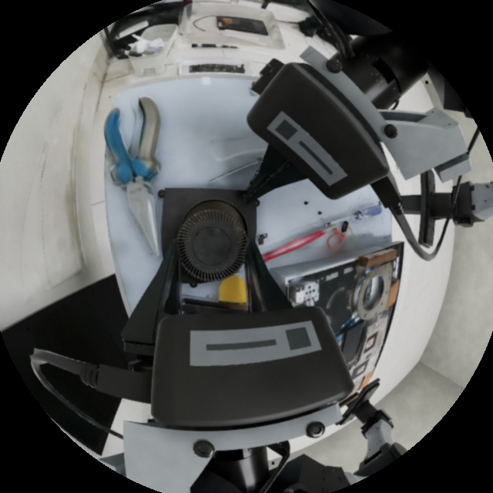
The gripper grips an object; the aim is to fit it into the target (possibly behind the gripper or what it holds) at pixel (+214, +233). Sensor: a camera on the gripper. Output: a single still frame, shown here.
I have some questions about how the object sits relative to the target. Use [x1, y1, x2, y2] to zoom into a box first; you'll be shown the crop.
[140, 170, 280, 310]
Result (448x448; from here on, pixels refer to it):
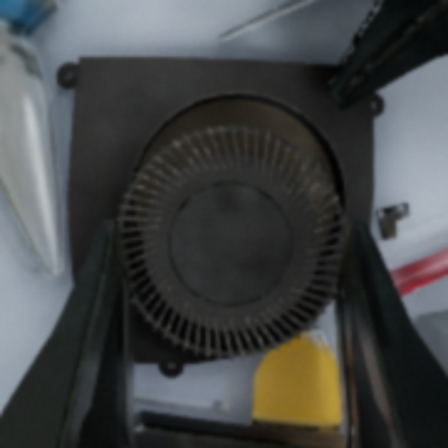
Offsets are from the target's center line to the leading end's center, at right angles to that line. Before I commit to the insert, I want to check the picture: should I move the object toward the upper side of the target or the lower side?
Move it toward the upper side in the picture.
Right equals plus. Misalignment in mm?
-3.6 mm
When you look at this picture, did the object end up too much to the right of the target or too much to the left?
left
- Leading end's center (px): (230, 242)
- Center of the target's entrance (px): (239, 203)
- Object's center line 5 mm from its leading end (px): (230, 244)
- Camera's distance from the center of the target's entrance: 16.0 cm
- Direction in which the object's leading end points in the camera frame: [-0.15, -0.09, 0.98]
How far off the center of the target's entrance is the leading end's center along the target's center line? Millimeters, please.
Can't tell exactly when looking along the axis: about 0 to 16 mm. A side view would settle it.
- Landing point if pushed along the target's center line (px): (227, 236)
